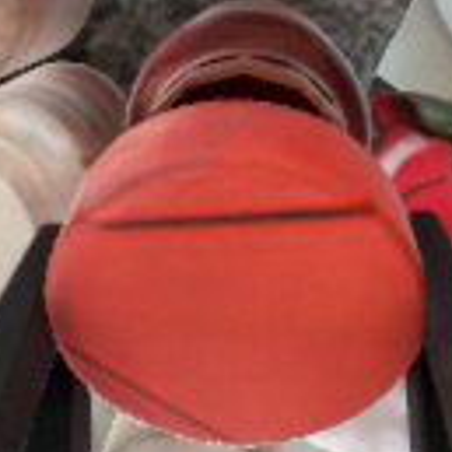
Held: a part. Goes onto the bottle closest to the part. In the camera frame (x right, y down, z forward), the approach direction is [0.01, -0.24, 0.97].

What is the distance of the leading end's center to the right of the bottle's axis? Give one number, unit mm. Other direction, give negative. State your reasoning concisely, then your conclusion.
Leading end at (238, 252), bottle at (242, 178)
Gap along the axis ≈ 32.2 mm
Pushed straight on, it lands at (244, 181)
Its miss has a component of 2.2 px to the right
Scale that way ≈ 5.54 px/mm
Offset = 2.2 / 5.54 = 0.4 mm
Answer: +0.4
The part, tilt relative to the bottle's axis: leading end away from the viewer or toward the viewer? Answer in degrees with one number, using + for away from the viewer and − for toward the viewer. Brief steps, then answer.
If it were straight, the part would be seen about 23° from end-on
It's seen about 38° from end-on
Its tail end leans 38 - 23 = 15° away from the viewer, so its leading end points toward the viewer
Answer: -15
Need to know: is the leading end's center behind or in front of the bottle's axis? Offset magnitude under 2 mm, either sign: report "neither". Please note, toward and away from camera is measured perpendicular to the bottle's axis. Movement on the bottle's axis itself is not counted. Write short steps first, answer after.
Leading end at (238, 252), bottle at (242, 178)
Gap along the axis ≈ 32.2 mm
Pushed straight on, it lands at (244, 181)
Its miss has a component of 2.5 px away from the viewer
Scale that way ≈ 5.28 px/mm
Offset = 2.5 / 5.28 = 0.5 mm
Answer: neither
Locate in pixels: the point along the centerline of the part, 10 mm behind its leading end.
(236, 300)
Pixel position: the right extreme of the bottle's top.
(354, 188)
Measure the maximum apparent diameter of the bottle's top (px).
224 px
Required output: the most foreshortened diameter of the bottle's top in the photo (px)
212 px
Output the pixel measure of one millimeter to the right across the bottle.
5.5
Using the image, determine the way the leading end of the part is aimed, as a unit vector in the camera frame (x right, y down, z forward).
[0.02, -0.47, 0.88]
